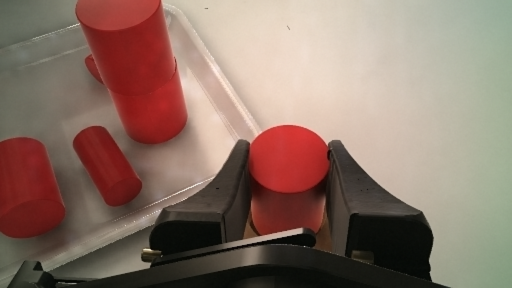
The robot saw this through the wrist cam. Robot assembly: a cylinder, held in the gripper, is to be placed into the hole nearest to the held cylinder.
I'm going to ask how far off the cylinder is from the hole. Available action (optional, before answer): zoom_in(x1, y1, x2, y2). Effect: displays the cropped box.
zoom_in(230, 110, 390, 270)
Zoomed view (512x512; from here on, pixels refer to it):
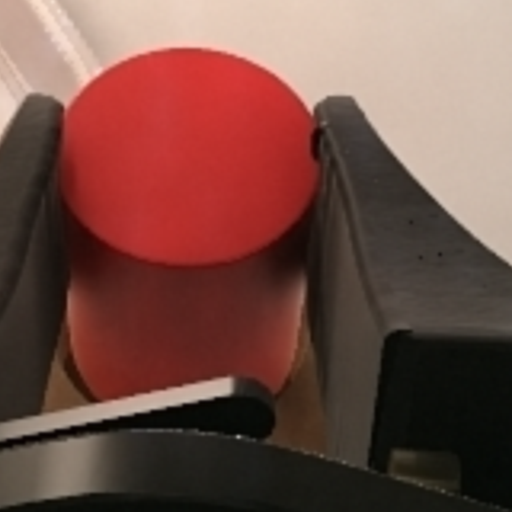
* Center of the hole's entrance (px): [179, 317]
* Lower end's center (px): [183, 332]
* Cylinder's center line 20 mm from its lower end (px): [184, 265]
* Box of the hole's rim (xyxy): [51, 209, 308, 436]
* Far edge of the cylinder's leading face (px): [188, 236]
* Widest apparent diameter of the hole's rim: 258 px
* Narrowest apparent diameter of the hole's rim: 227 px
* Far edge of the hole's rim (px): [185, 209]
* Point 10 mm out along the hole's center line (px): [181, 285]
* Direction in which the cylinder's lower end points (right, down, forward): [0.04, 0.60, 0.80]
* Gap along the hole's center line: 2.0 mm
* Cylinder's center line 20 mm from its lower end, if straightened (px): [187, 266]
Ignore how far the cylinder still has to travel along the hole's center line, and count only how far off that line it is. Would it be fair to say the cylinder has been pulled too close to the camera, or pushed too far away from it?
pulled
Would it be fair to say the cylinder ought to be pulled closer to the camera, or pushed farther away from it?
pushed
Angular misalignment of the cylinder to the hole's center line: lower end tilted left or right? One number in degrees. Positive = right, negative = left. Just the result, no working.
1.1
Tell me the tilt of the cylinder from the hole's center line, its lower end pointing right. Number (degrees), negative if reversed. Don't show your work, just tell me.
1.1
